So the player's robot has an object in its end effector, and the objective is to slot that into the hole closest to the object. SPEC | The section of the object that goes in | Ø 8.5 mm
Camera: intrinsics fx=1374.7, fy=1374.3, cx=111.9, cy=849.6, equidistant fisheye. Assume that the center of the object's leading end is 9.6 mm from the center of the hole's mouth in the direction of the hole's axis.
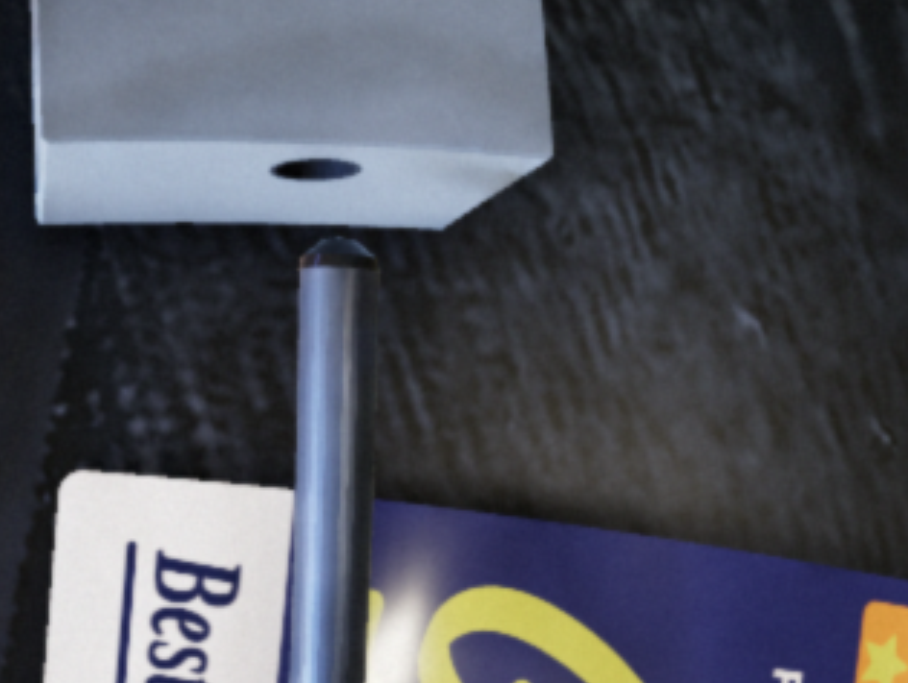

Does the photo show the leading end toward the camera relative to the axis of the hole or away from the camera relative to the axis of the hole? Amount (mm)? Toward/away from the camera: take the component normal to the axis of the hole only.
Toward, 7.9 mm
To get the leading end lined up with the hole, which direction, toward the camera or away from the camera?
Away
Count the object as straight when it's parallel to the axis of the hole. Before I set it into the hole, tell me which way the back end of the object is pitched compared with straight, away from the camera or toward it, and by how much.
Away from the camera by 4.0°
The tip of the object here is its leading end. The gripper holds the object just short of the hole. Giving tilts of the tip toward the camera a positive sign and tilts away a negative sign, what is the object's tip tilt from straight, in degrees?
+4.0°
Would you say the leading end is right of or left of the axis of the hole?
Right
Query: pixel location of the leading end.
[339, 237]
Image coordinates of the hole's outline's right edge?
[357, 169]
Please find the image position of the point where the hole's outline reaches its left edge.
[274, 171]
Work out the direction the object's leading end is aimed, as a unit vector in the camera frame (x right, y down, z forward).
[0.00, -0.95, -0.31]
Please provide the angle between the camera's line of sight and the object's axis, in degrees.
82.4 degrees
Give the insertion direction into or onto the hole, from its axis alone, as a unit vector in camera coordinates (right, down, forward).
[-0.03, -0.97, -0.24]
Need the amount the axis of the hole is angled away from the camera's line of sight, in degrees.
75.7 degrees
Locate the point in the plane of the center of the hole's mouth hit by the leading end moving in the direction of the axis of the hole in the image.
[335, 152]
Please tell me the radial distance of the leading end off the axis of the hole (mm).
8.2 mm
